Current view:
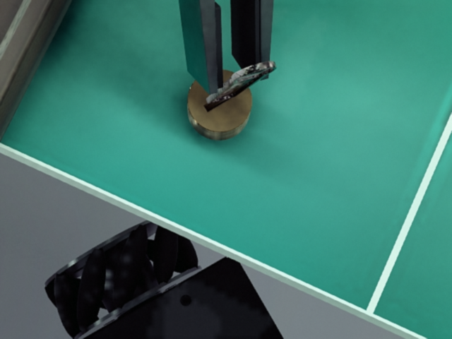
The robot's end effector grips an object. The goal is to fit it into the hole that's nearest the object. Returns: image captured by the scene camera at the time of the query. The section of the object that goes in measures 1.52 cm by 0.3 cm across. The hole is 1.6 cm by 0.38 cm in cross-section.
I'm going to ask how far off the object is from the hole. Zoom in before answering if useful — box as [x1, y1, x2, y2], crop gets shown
[180, 50, 280, 150]
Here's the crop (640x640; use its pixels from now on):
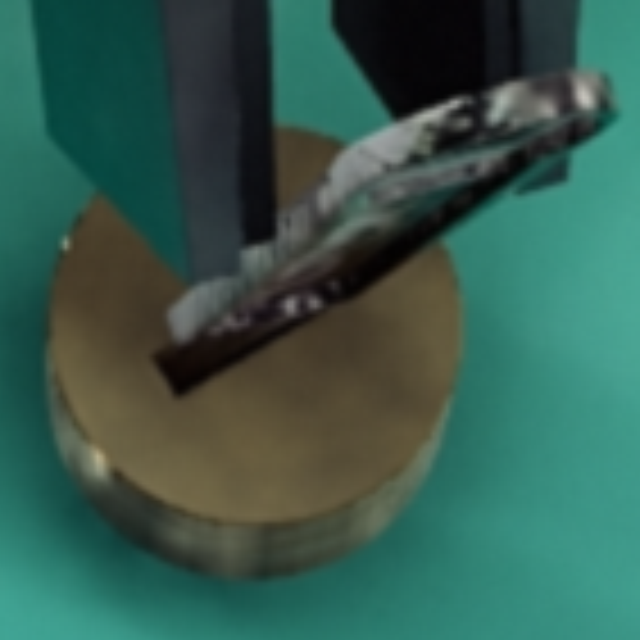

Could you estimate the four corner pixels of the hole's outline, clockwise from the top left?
[150, 355], [334, 246], [361, 289], [176, 398]

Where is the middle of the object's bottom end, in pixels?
[261, 305]

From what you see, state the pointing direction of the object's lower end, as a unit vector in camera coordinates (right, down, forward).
[-0.32, 0.18, 0.93]

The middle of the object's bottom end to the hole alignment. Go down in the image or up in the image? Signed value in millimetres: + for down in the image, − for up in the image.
0.4

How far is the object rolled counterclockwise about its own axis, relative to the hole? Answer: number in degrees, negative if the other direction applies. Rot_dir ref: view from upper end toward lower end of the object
-13

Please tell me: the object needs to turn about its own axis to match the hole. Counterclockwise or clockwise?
Counterclockwise

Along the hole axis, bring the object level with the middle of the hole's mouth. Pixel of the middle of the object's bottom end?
[259, 317]

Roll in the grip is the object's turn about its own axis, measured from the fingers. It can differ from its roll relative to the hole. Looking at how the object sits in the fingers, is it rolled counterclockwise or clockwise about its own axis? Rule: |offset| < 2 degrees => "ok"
ok

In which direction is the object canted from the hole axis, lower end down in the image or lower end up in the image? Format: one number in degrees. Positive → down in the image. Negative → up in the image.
1

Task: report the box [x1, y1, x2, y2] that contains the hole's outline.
[150, 246, 361, 398]

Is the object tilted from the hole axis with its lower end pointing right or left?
Left

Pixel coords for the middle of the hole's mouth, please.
[255, 322]

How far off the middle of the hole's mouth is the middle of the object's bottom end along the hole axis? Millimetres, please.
Hard to tell when looking along the axis: roughly 0 to 11 mm. A look from the side would help.

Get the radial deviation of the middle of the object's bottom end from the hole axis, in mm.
0.5 mm
